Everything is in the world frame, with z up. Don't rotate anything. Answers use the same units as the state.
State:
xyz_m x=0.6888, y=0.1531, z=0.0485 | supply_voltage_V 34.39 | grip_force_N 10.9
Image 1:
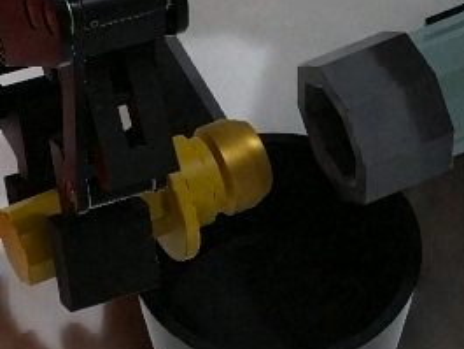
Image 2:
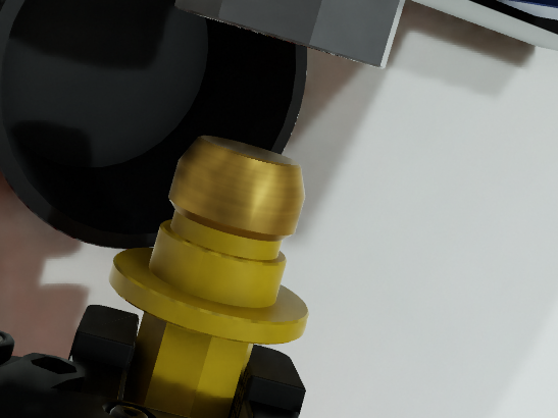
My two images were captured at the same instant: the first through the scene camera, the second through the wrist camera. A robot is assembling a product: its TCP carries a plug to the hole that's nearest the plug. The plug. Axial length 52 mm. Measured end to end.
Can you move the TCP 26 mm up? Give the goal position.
x=0.6888, y=0.1531, z=0.0745
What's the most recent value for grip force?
10.9 N
